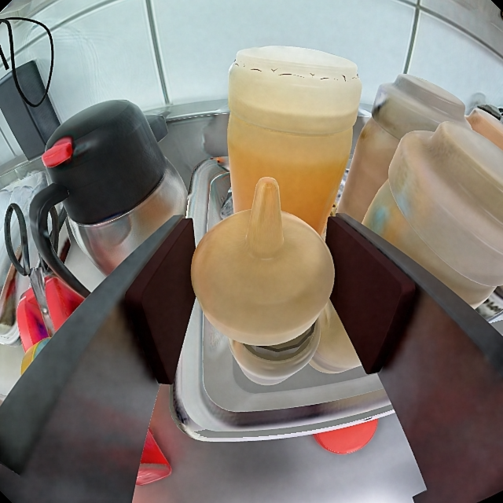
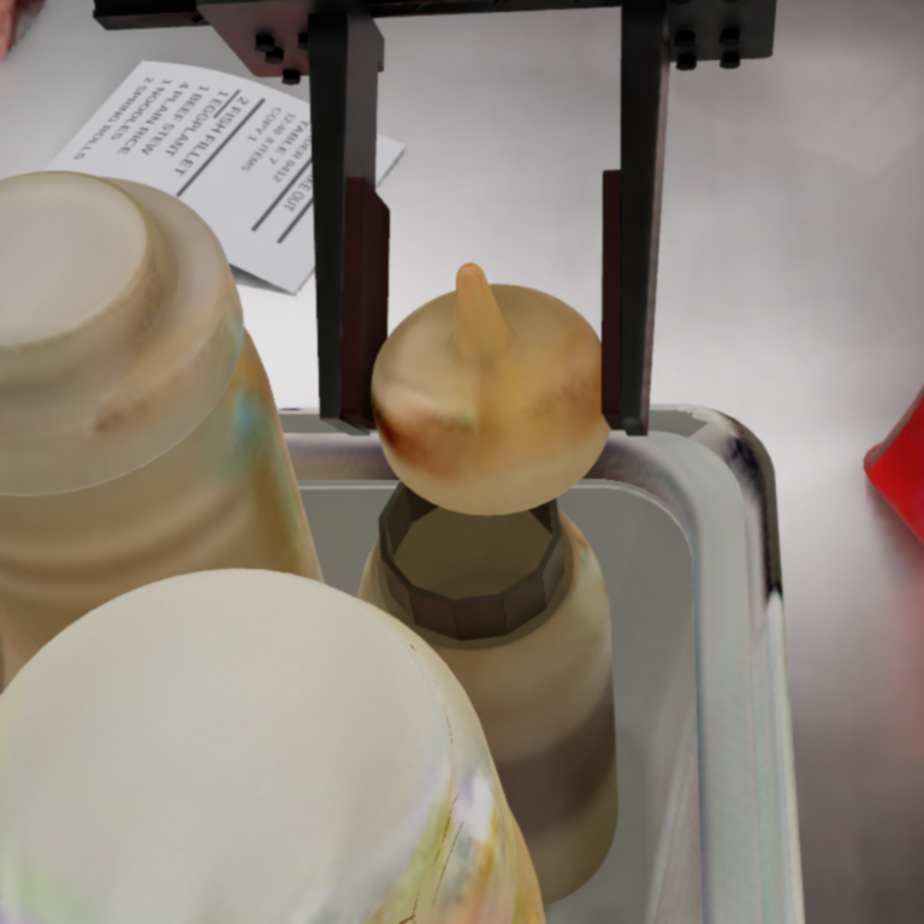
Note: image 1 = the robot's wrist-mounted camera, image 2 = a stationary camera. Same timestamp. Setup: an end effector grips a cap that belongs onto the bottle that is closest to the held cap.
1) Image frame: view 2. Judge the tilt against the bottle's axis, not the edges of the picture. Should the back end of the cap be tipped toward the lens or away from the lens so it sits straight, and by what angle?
Away from the lens, 2°
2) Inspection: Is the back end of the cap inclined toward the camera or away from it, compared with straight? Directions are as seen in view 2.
The back end is inclined 2° toward the camera.
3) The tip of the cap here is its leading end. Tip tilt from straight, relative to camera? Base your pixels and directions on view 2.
2° away from the camera.
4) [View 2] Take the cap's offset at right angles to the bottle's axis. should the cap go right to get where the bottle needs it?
no
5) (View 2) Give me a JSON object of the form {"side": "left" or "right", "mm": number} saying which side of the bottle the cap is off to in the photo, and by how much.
{"side": "right", "mm": 8}
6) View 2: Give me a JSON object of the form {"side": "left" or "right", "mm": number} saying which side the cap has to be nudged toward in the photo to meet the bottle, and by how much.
{"side": "left", "mm": 8}
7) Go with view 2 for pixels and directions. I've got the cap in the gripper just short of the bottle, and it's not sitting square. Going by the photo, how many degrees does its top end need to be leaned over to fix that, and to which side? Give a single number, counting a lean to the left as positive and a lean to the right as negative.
-2°
